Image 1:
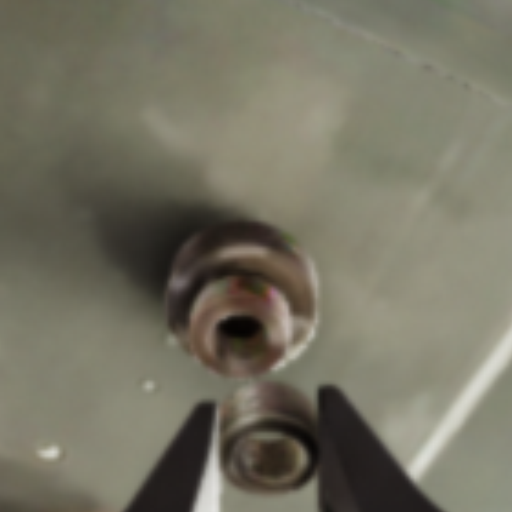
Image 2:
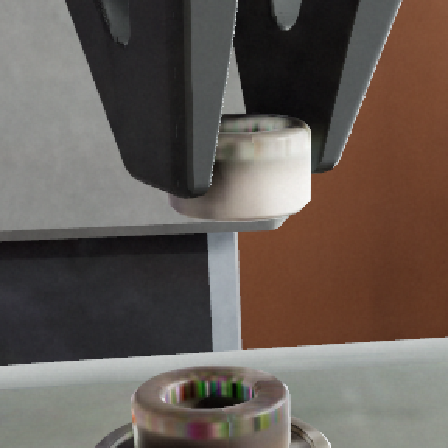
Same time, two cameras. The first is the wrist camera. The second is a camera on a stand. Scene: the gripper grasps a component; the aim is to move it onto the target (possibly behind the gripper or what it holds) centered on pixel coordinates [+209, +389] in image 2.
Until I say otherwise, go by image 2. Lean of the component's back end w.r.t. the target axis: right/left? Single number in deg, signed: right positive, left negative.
1

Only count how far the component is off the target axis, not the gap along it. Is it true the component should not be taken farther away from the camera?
Yes

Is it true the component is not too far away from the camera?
No

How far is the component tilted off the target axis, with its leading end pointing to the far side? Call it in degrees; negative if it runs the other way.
1

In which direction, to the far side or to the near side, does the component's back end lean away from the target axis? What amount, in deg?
1 deg to the near side

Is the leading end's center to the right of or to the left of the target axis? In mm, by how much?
4.3 mm right

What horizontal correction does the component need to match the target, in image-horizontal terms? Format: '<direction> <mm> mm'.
left 4.3 mm
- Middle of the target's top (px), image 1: [239, 340]
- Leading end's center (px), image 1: [267, 417]
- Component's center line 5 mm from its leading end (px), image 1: [268, 441]
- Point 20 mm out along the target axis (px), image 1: [235, 416]
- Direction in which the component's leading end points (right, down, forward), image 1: [0.02, -0.41, 0.91]
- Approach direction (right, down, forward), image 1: [0.03, -0.39, 0.92]
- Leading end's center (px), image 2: [238, 206]
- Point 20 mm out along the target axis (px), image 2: [200, 219]
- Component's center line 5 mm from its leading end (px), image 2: [238, 161]
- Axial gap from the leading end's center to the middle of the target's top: 20.6 mm
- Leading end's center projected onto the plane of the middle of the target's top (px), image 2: [244, 379]
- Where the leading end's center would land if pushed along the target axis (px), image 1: [267, 338]
